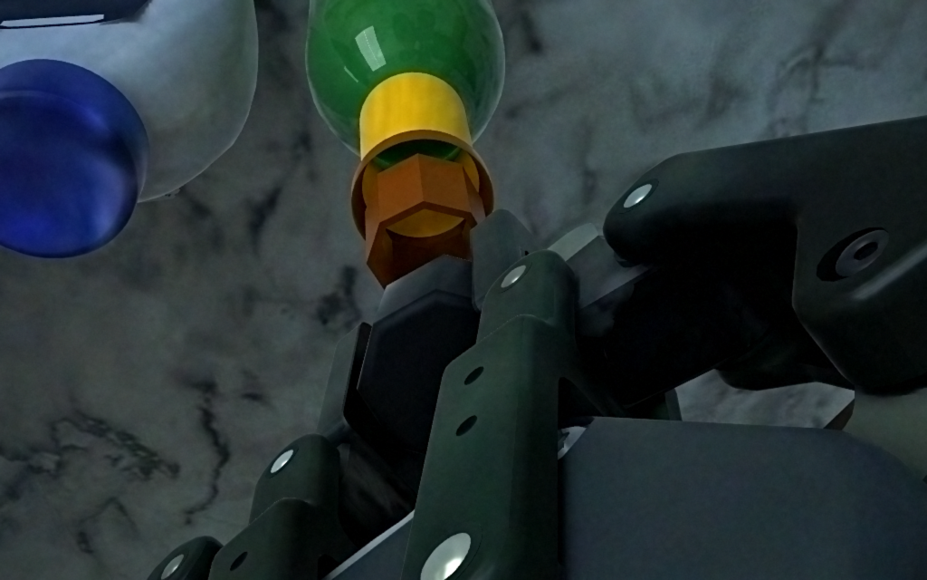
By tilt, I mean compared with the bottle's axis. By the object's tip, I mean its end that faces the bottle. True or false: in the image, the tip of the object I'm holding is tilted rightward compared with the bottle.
True

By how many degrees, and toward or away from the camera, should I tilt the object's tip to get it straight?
17 degrees, toward the camera.

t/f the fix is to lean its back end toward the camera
false

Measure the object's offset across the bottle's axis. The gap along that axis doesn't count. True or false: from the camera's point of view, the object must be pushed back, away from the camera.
False

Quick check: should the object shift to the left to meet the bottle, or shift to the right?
It should shift to the left.

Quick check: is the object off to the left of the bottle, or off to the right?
It's off to the right.

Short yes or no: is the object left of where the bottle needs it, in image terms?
No
